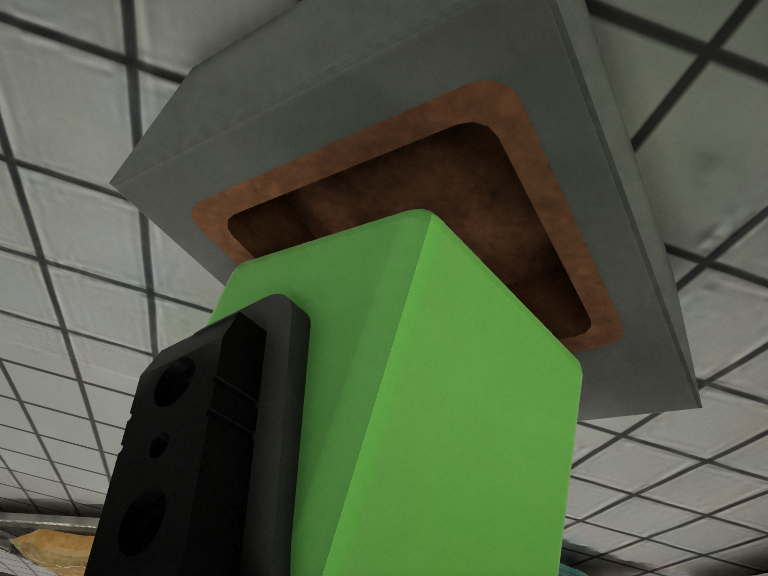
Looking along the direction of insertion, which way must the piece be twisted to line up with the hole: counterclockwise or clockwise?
clockwise
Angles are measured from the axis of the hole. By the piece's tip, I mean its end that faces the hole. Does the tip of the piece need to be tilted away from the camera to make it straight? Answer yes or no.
yes
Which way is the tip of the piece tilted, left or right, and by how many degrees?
Right, 6 degrees
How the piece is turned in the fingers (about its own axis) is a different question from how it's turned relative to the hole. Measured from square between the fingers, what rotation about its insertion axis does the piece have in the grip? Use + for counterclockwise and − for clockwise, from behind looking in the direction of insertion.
8°
